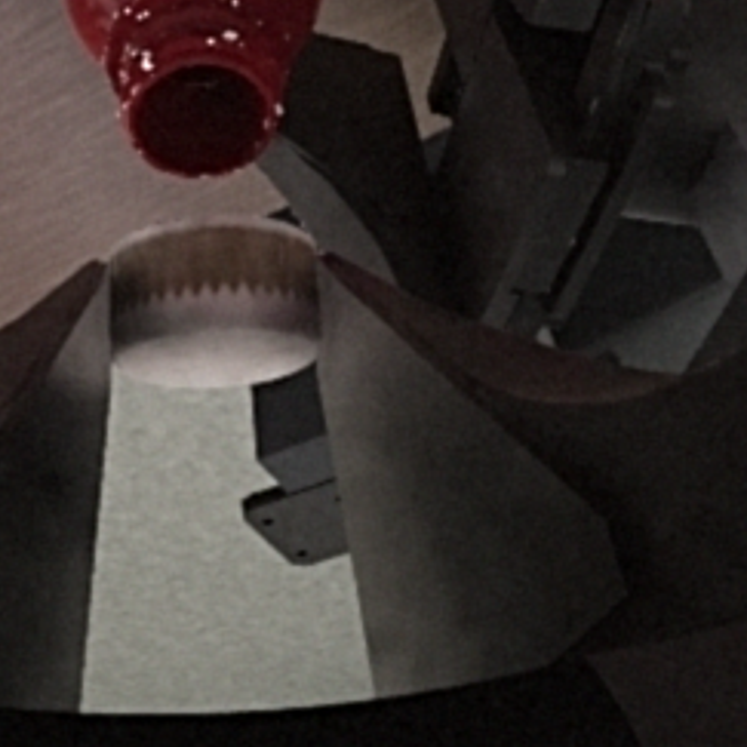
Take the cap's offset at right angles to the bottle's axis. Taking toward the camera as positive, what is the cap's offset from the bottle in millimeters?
-5.2 mm
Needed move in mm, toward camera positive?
5.2 mm
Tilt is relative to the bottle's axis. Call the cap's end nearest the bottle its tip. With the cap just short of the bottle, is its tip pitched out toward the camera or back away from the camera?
Out toward the camera
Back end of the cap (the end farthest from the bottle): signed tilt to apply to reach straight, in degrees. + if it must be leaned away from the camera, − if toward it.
-24°
